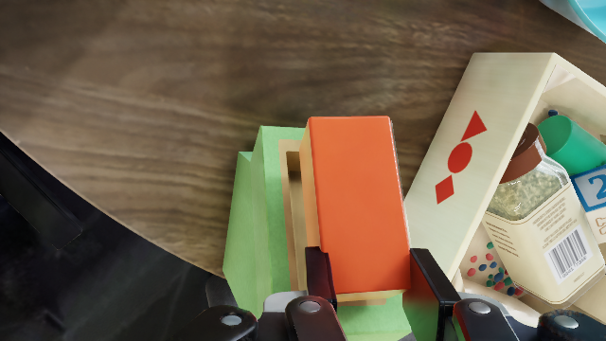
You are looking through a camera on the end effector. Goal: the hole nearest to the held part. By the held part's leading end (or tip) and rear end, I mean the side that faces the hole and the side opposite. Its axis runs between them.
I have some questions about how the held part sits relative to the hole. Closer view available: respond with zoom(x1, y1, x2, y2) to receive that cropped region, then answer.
zoom(200, 61, 480, 341)
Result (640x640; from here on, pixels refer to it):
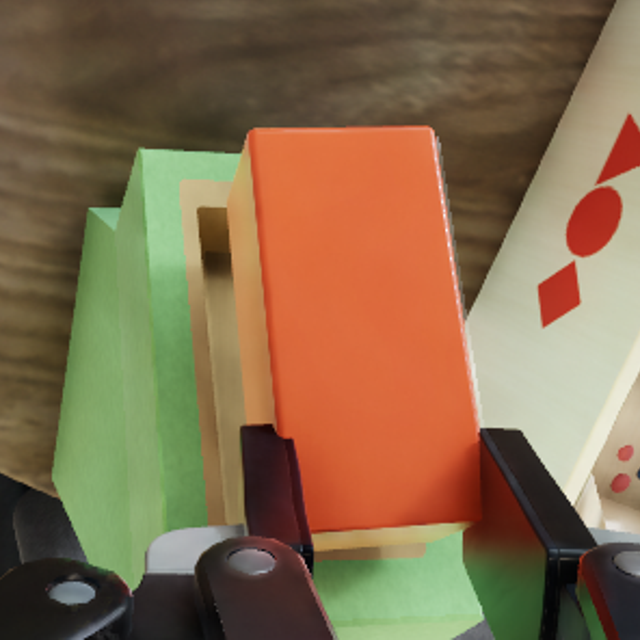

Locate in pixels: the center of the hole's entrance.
(295, 356)

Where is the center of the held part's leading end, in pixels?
(326, 364)

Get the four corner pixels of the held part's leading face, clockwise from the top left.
(224, 199), (388, 195), (436, 542), (257, 555)

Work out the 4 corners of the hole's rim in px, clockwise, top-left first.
(196, 206), (352, 212), (405, 523), (226, 527)

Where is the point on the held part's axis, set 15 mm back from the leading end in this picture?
(348, 341)

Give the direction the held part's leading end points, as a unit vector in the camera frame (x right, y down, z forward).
[-0.15, 0.33, 0.93]

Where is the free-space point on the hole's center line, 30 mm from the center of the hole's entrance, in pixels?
(348, 273)

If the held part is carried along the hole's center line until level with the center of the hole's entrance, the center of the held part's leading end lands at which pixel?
(310, 388)

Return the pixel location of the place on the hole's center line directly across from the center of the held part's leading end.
(310, 331)

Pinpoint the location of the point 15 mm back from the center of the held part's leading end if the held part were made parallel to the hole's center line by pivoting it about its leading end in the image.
(355, 324)

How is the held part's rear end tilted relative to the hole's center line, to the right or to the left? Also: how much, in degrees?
4 degrees left

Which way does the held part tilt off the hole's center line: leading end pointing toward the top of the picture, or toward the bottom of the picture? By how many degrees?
11 degrees up

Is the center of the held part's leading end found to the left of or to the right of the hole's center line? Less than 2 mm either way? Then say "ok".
Right

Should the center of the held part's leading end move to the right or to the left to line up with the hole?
Left

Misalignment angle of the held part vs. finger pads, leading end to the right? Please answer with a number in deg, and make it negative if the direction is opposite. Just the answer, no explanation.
-6

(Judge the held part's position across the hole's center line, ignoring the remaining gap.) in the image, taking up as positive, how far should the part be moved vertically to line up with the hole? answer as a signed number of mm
+5.9 mm

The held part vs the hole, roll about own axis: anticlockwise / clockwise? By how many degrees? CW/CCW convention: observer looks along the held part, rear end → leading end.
2 degrees anticlockwise

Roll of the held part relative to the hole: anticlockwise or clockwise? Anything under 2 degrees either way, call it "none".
none
